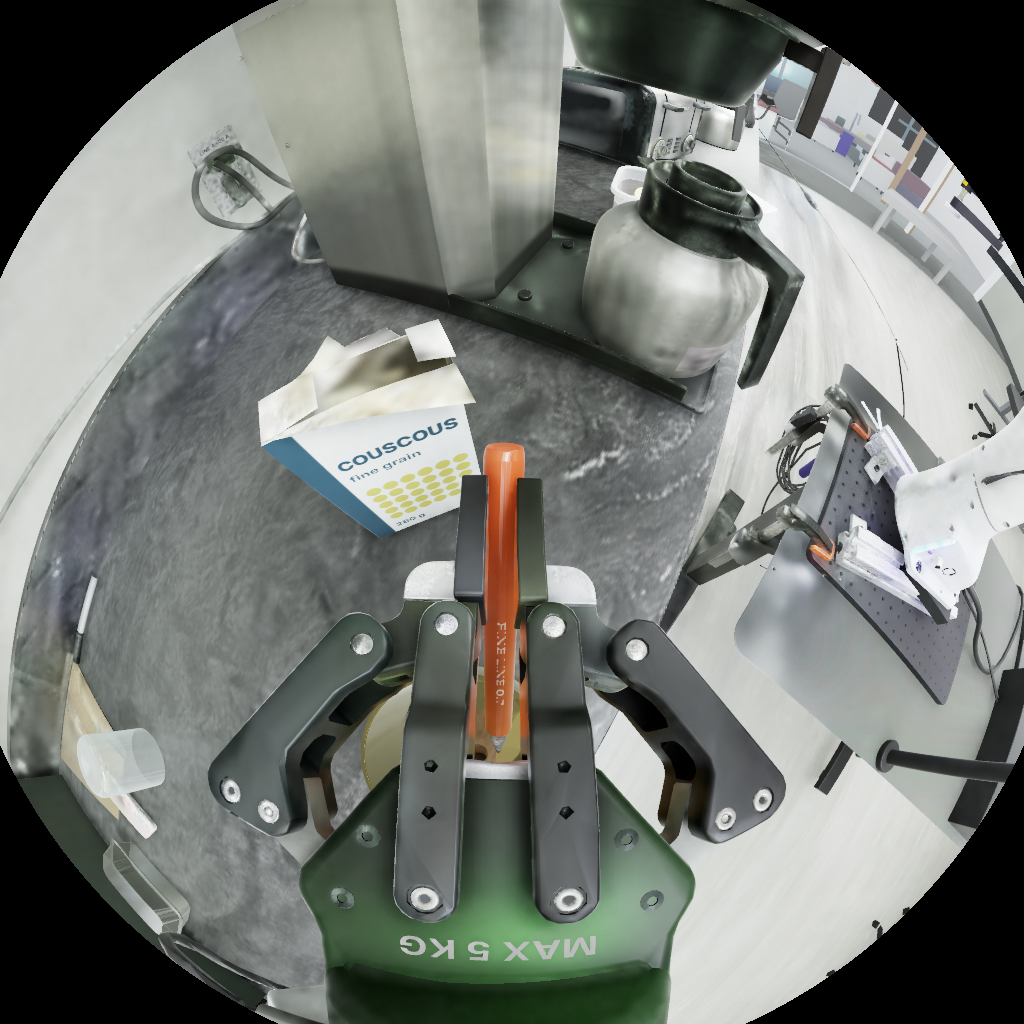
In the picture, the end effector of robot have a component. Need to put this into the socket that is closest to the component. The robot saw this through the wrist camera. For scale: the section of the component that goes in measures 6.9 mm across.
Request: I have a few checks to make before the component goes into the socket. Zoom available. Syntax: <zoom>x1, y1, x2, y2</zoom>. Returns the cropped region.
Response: <zoom>450, 690, 550, 790</zoom>
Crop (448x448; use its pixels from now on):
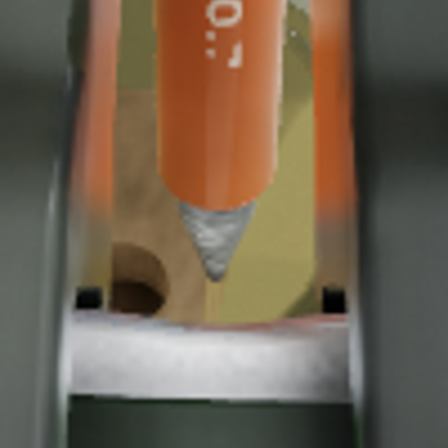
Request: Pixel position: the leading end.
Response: (215, 278)
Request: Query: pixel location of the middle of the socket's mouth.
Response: (120, 284)
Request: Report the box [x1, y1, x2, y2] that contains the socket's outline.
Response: [72, 243, 169, 326]
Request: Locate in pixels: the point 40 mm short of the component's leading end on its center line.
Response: (218, 60)
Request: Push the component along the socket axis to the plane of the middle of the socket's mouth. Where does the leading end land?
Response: (215, 348)
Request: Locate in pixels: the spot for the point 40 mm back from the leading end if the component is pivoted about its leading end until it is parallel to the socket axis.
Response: (215, 114)
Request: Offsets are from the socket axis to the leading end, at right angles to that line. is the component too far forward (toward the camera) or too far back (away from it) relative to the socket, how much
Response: too far forward, 10 mm
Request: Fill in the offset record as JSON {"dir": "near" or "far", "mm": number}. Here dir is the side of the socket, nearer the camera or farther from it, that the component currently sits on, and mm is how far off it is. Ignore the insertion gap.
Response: {"dir": "near", "mm": 10}
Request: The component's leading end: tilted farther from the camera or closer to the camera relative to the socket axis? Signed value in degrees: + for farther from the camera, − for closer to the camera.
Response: -9
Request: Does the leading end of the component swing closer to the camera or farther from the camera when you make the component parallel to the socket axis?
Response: Farther
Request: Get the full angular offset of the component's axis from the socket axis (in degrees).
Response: 9 degrees
